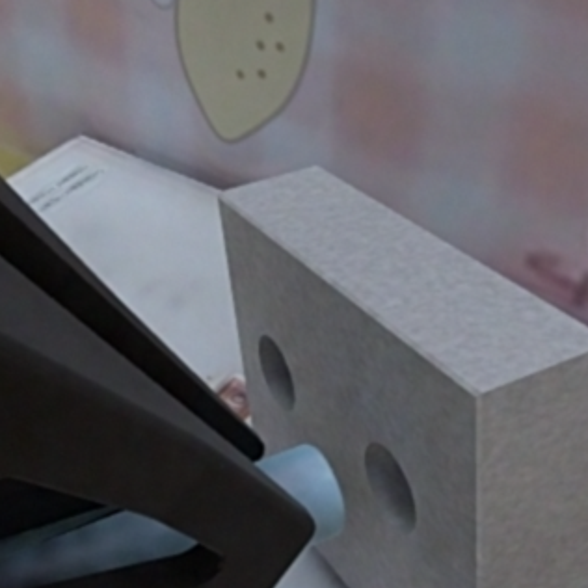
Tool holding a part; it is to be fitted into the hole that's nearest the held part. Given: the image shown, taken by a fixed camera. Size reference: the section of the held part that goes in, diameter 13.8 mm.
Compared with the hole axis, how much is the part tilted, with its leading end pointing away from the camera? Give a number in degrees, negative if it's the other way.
-1

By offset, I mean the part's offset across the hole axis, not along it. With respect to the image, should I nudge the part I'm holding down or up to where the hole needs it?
down

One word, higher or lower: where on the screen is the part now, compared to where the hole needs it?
higher

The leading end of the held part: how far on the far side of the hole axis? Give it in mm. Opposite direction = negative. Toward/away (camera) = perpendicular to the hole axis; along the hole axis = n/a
-4.8

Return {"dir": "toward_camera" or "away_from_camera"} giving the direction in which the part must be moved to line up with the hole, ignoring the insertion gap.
{"dir": "away_from_camera"}

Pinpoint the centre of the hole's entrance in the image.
[389, 488]

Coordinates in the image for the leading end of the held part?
[323, 488]

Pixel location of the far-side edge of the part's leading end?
[311, 494]

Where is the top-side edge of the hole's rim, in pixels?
[370, 442]

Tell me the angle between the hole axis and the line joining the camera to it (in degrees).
68°

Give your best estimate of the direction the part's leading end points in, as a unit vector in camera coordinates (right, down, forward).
[0.89, -0.31, 0.34]

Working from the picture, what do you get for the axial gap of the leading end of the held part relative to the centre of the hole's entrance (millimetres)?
11.3 mm

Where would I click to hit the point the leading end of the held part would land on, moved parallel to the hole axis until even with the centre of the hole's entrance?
[391, 460]

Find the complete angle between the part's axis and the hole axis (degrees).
1°
